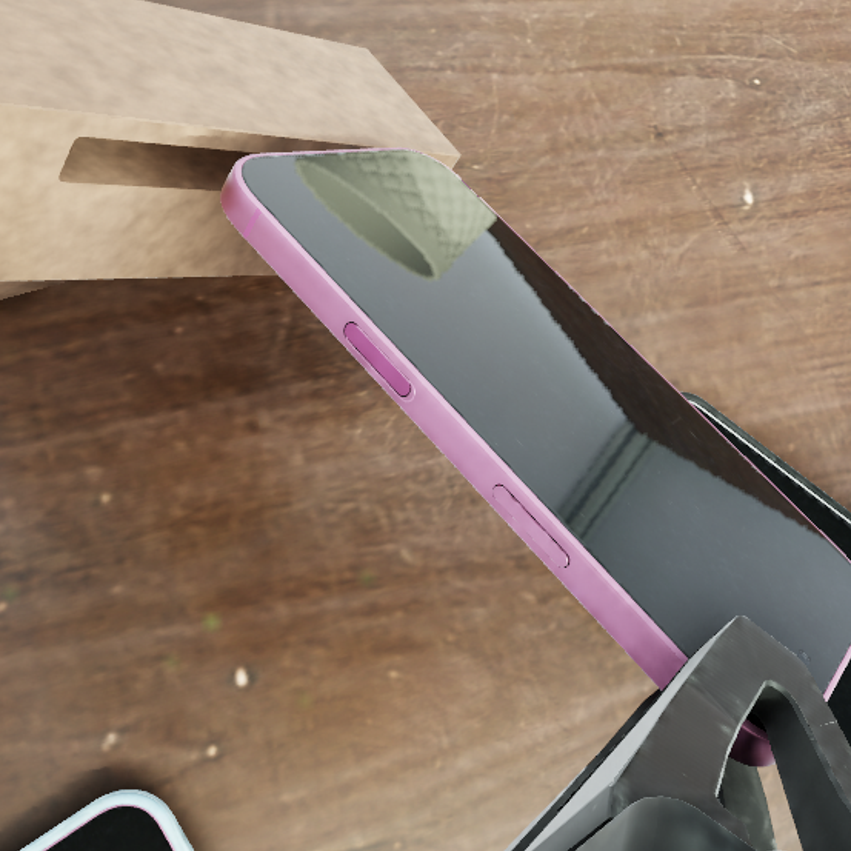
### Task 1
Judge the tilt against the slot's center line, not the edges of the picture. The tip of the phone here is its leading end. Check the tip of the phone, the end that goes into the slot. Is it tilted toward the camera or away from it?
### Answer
Toward the camera

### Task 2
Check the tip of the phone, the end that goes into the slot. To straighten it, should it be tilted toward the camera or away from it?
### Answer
Away from it

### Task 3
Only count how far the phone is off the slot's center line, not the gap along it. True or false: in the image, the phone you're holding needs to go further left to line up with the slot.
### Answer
True

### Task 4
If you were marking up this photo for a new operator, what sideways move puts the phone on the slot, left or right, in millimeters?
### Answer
Left, 18 mm

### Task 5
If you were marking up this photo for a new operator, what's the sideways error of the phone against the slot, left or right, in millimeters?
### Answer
Right, 18 mm

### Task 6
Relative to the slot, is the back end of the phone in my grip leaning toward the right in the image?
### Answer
Yes

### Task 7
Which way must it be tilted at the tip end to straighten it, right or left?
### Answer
right

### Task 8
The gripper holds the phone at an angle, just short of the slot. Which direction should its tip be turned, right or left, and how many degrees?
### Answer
Right, 5 degrees
